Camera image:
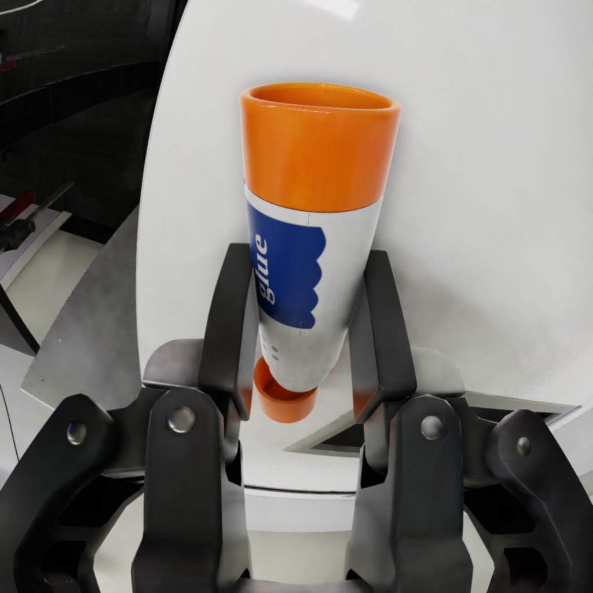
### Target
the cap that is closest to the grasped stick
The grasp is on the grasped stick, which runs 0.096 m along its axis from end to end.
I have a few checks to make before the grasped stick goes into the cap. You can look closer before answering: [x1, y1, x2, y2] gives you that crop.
[130, 140, 470, 480]
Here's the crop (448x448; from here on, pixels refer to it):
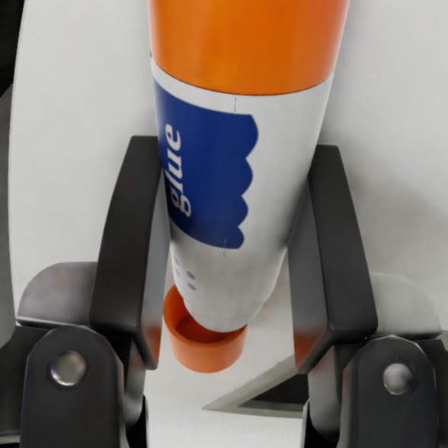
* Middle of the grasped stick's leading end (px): (222, 299)
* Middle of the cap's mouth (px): (206, 307)
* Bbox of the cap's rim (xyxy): [167, 275, 246, 343]
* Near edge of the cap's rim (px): (205, 343)
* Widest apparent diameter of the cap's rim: 79 px
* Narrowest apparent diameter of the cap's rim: 68 px
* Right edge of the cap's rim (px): (246, 308)
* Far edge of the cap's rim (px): (207, 275)
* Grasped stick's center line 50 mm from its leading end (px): (232, 183)
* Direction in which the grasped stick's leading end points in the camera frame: [-0.03, 0.65, 0.76]
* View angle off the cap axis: 29°
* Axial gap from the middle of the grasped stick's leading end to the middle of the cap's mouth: 4.6 mm
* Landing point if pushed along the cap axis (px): (222, 307)
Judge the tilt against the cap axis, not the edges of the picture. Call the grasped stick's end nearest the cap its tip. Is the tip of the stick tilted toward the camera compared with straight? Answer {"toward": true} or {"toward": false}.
{"toward": false}
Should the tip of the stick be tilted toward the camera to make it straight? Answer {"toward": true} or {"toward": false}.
{"toward": true}
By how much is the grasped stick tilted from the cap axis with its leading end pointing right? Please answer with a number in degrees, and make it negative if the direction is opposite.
-1
